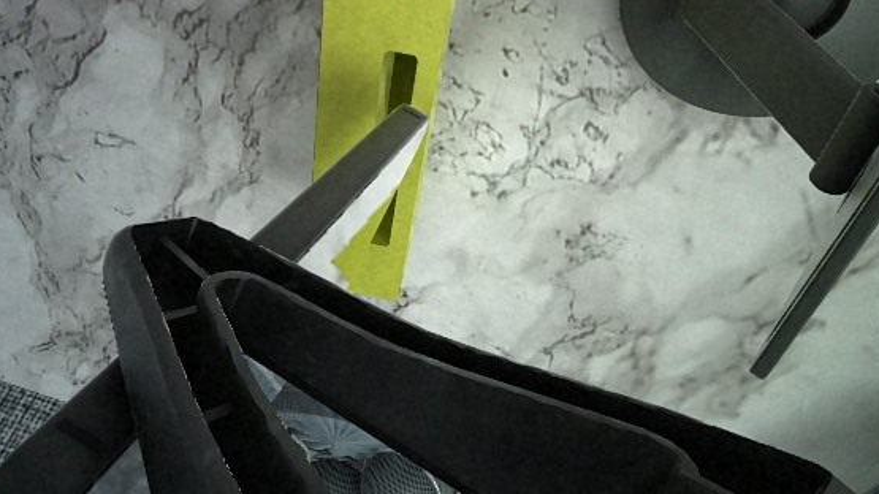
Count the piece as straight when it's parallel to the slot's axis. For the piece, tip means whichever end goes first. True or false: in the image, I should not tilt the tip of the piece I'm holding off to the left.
False
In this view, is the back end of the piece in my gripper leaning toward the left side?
Yes
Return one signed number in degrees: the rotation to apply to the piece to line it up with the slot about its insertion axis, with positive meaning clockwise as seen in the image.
-14
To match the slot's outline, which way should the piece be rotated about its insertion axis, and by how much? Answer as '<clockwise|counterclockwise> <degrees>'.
counterclockwise 14
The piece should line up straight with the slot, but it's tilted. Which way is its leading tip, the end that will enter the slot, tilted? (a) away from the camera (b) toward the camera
a
